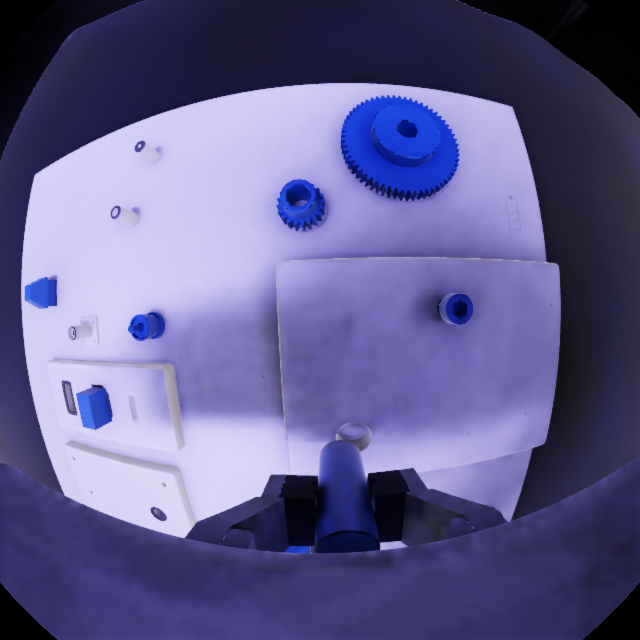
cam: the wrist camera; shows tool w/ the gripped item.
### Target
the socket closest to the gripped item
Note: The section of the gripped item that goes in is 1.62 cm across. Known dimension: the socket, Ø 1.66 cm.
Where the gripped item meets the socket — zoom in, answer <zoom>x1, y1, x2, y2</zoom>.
<zoom>240, 340, 450, 550</zoom>
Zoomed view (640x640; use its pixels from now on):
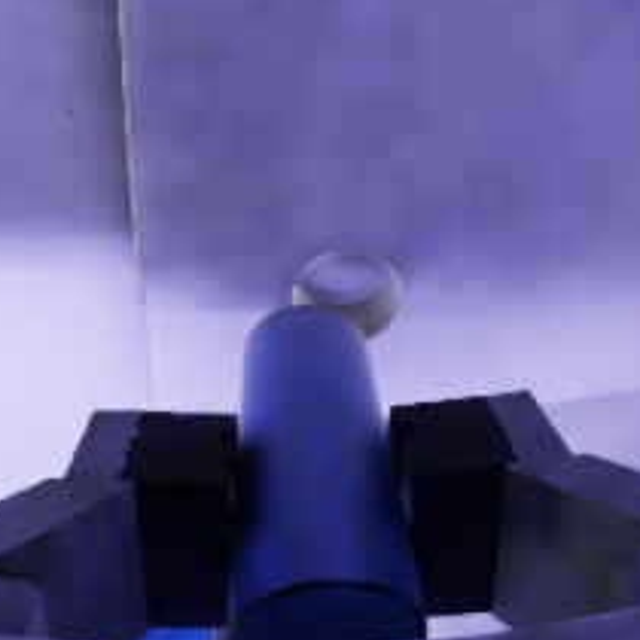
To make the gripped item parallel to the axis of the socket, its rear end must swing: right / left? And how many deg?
0°
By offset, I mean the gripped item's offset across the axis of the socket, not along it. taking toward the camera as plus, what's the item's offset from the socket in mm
+3.8 mm
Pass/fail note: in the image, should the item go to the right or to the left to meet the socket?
To the right
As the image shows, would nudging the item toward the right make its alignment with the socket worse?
No
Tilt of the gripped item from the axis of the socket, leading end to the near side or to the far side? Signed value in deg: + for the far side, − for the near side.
0
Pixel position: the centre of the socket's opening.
[347, 298]
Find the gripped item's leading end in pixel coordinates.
[305, 357]
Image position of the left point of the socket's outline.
[292, 304]
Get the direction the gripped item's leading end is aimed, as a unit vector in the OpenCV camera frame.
[0.03, -0.05, 1.00]
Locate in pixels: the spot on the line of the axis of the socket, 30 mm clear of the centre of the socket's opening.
[364, 405]
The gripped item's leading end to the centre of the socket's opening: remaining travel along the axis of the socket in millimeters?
22.6 mm
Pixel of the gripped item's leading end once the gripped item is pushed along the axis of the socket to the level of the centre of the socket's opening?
[301, 282]
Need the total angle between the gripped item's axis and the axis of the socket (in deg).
1°
